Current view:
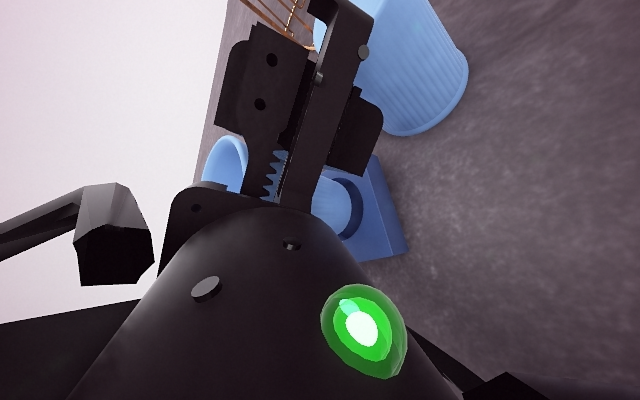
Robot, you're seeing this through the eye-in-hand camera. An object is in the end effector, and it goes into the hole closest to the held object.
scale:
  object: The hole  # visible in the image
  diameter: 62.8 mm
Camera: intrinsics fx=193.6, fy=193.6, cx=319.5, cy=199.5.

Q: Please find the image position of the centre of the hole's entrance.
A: (335, 209)
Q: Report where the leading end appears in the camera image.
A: (329, 208)
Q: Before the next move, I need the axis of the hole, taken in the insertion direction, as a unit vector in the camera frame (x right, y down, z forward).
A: [0.70, 0.08, 0.71]
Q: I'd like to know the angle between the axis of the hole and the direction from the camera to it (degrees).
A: 40°
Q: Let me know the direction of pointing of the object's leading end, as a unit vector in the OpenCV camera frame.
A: [0.70, 0.08, 0.71]
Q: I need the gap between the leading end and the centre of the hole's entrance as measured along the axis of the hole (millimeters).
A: 4 mm
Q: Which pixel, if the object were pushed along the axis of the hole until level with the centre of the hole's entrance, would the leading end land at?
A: (332, 208)
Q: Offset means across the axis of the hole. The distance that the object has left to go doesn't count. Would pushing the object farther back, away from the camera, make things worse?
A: Yes
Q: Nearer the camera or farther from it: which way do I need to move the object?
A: Nearer the camera.
